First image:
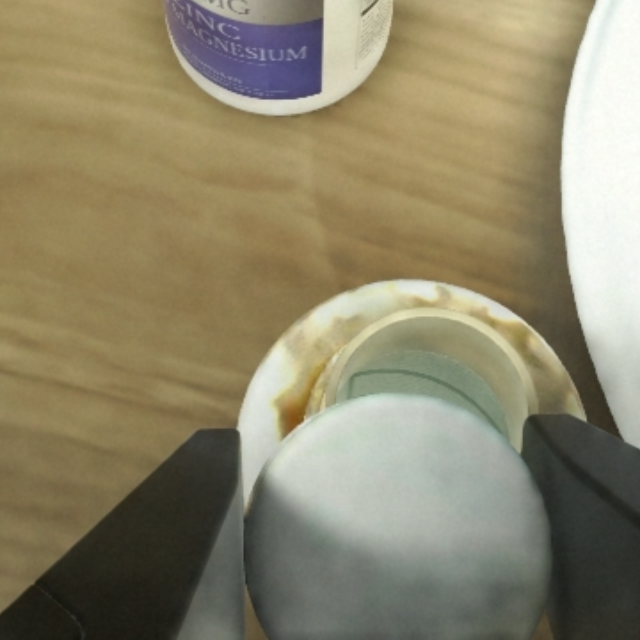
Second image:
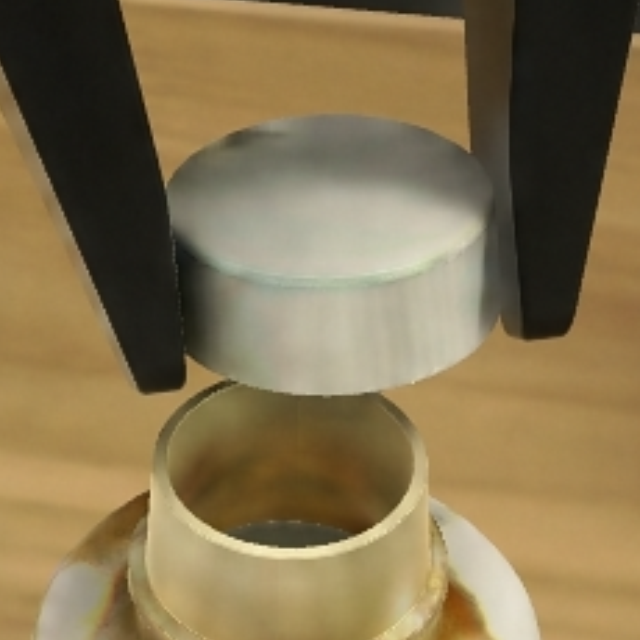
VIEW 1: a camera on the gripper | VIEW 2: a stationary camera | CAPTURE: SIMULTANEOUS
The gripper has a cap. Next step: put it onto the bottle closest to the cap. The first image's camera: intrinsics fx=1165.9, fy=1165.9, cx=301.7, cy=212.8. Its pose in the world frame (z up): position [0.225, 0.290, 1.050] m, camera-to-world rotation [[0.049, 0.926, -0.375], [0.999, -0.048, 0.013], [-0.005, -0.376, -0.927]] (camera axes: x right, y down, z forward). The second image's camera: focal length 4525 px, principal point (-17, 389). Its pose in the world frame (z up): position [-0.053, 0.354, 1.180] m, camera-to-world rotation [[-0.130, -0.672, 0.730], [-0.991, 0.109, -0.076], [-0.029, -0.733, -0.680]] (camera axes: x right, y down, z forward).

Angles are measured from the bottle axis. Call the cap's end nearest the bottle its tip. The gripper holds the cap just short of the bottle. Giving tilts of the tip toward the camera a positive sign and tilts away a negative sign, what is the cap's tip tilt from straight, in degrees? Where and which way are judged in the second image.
+9°
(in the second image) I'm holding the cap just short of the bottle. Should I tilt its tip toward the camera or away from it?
Away from the camera.
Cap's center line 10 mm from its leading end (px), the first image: (398, 550)
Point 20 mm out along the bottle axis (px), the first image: (454, 356)
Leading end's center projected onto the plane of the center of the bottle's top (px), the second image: (330, 341)
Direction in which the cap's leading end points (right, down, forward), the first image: [-0.02, 0.21, 0.98]
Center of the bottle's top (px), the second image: (290, 460)
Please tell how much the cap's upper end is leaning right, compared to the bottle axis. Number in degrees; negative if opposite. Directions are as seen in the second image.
-3
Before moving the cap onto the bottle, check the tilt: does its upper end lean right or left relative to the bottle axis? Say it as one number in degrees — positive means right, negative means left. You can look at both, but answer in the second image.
-3
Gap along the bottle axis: 3.7 mm
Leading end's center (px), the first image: (387, 543)
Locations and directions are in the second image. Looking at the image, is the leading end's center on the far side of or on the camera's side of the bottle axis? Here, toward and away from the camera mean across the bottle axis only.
Far side
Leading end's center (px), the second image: (331, 307)
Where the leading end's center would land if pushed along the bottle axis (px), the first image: (385, 547)
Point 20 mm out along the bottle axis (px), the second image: (294, 269)
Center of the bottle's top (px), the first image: (431, 408)
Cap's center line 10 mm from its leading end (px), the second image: (328, 200)
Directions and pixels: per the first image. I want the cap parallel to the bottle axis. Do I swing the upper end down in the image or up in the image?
Up
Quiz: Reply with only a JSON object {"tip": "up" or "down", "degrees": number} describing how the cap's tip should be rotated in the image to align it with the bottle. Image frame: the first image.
{"tip": "down", "degrees": 10}
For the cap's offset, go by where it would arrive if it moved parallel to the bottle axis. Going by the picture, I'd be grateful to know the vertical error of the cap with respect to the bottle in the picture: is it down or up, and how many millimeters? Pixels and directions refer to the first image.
Down, 13.5 mm
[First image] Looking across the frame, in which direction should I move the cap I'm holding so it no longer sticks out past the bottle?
To the right.
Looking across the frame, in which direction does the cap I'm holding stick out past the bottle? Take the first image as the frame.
To the left.
